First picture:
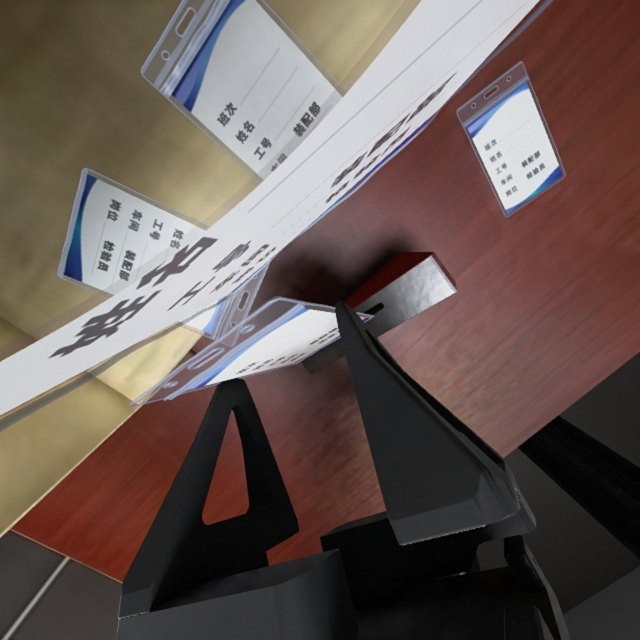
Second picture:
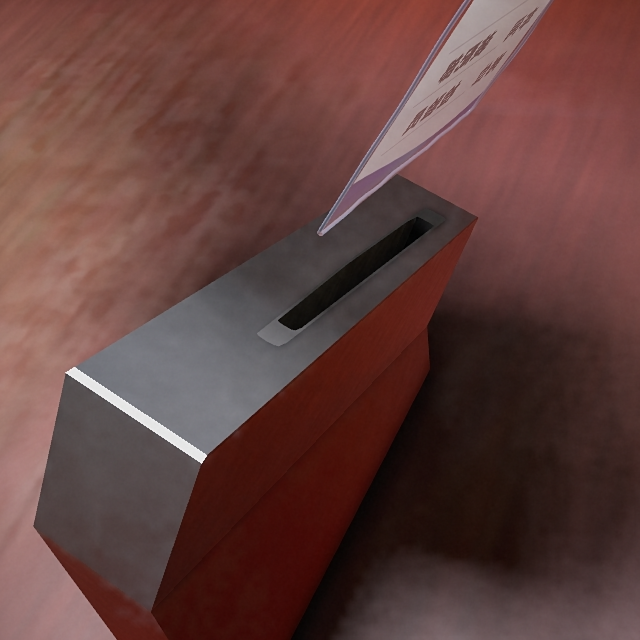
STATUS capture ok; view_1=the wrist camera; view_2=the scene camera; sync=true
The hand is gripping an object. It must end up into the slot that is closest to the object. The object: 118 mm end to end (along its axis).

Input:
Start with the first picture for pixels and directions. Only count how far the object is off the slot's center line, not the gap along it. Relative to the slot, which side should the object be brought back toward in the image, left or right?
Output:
Left

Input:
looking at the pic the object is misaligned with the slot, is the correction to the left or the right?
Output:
to the left

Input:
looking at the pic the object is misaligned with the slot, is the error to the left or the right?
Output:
to the right

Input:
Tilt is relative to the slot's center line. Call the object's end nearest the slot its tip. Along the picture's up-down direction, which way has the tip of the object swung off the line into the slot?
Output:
Downward
